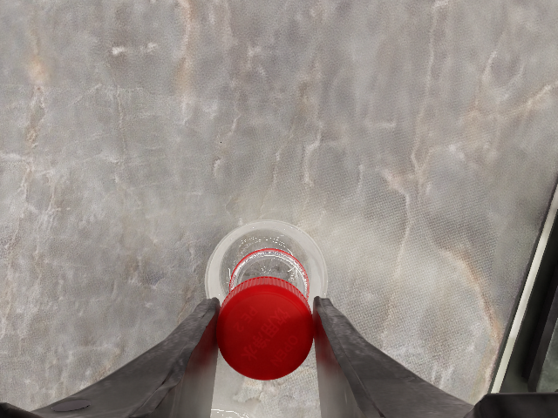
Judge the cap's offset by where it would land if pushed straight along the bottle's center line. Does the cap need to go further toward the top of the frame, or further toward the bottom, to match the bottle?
Further toward the top
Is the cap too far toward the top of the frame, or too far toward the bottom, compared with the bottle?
Too far toward the bottom
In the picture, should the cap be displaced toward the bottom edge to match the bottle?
No
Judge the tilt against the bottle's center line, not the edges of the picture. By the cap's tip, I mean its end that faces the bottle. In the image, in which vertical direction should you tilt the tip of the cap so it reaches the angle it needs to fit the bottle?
Down
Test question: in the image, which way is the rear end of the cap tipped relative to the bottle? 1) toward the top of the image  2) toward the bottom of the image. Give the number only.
2
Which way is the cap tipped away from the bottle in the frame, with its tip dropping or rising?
rising
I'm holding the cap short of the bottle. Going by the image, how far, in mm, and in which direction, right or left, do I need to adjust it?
2 mm, right
